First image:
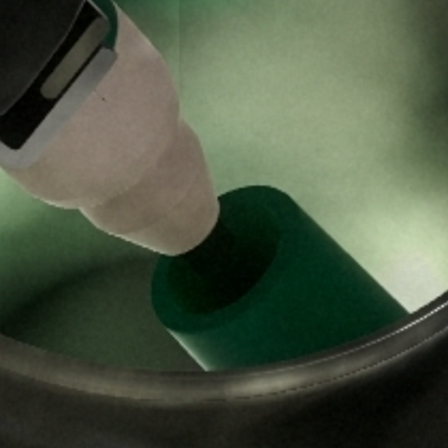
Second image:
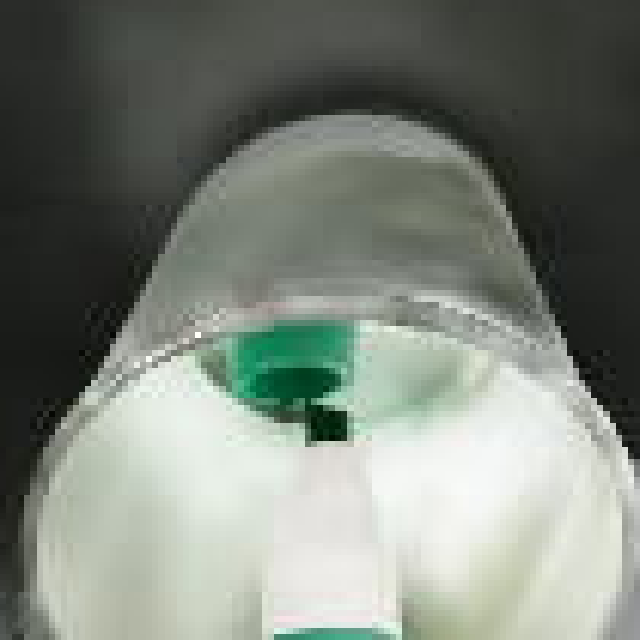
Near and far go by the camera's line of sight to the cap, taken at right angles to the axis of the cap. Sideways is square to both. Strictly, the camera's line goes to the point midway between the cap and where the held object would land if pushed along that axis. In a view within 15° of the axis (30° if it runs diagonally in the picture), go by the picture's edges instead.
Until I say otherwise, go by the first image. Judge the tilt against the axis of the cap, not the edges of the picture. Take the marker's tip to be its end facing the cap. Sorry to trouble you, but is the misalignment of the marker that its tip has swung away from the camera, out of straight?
Yes
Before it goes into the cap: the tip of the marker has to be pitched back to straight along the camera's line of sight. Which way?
Toward the lens
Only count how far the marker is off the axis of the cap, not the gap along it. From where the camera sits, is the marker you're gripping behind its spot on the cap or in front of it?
In front
